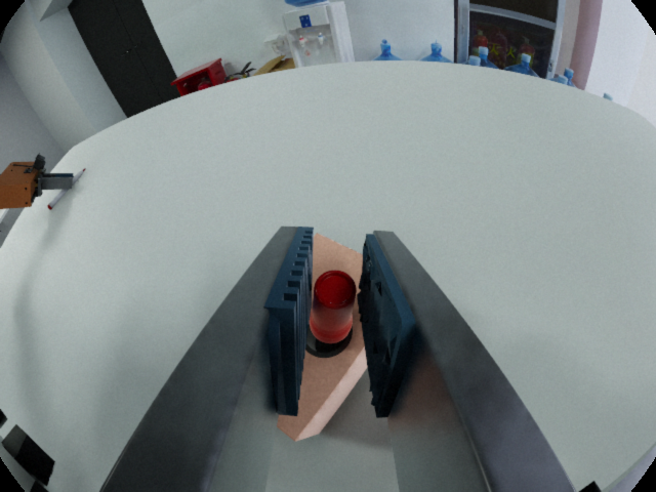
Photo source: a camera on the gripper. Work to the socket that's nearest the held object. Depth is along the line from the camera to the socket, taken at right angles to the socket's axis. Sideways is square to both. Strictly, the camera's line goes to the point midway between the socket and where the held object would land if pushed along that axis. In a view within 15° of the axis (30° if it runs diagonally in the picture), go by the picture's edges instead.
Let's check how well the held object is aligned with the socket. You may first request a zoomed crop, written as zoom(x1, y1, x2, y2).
zoom(260, 260, 380, 380)
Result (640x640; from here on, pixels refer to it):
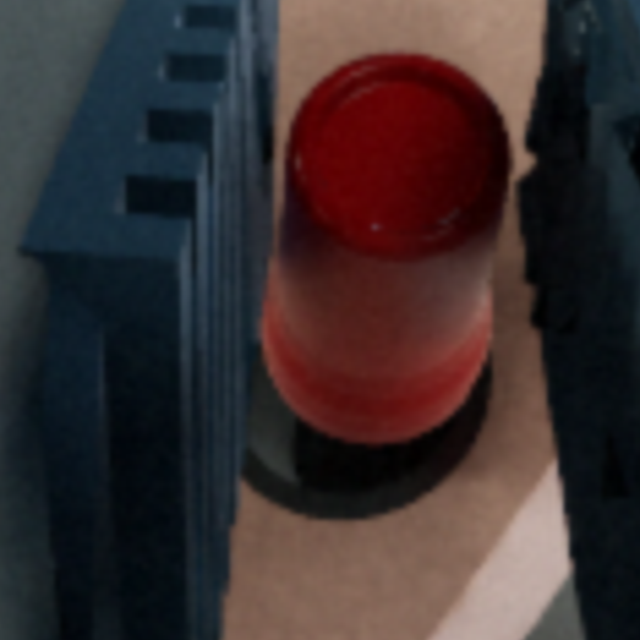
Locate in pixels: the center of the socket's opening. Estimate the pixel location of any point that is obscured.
(346, 379)
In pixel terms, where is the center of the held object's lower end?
(373, 338)
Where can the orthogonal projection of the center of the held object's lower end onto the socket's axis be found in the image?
(338, 368)
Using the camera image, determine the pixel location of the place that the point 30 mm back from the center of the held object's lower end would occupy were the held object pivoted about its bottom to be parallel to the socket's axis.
(258, 137)
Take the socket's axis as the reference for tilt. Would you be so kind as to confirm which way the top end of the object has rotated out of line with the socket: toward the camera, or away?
Toward
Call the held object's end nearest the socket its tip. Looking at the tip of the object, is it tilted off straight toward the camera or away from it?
Away
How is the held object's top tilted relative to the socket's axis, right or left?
right
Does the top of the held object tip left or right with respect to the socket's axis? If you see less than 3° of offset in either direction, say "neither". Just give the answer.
right
